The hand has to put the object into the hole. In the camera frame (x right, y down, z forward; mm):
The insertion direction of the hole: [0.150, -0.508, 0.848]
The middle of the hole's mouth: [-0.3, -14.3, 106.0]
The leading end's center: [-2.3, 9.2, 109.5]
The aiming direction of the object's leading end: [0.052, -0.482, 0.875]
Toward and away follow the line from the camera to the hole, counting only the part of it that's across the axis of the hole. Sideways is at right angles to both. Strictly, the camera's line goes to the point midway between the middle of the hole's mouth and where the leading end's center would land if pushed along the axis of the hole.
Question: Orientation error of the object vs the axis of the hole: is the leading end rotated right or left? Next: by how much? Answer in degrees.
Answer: left, 4.9 deg

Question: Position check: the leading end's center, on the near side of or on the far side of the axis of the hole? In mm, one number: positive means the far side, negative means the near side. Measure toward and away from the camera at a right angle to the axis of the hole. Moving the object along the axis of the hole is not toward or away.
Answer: 21.3

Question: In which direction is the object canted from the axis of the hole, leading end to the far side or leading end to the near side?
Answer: far side
